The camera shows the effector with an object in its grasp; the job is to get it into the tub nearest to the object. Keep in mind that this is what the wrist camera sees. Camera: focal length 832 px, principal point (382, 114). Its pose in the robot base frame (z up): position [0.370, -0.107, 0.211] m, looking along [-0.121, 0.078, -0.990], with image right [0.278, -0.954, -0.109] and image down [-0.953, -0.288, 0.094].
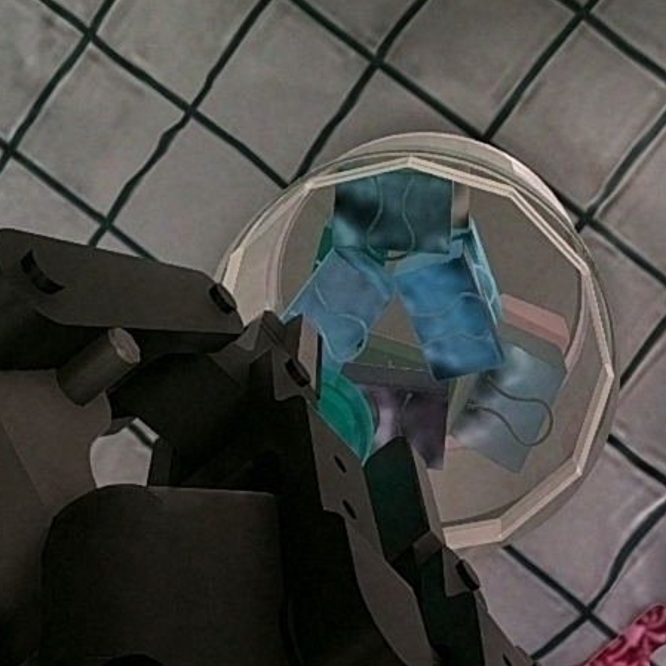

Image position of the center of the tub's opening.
(403, 364)
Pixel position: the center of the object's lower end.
(307, 420)
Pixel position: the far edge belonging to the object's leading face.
(290, 476)
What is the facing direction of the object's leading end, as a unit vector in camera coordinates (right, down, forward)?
[0.13, -0.20, 0.97]
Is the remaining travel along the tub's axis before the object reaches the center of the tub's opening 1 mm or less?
No
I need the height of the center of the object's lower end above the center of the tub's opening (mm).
14 mm
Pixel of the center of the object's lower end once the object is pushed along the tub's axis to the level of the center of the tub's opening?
(319, 393)
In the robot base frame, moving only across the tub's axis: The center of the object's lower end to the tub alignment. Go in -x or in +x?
+x
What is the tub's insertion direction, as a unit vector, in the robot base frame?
[0.00, 0.00, -1.00]
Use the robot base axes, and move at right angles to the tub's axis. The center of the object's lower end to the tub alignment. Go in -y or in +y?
-y
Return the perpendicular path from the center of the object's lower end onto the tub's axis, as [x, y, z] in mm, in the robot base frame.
[13.5, -17.0, 0.0]
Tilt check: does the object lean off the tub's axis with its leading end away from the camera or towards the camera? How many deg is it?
Towards, 6 deg
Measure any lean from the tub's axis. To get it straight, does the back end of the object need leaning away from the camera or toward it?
Toward the camera
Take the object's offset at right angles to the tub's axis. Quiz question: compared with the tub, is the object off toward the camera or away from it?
Away from it
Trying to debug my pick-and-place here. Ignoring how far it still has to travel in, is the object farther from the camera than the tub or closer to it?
Farther
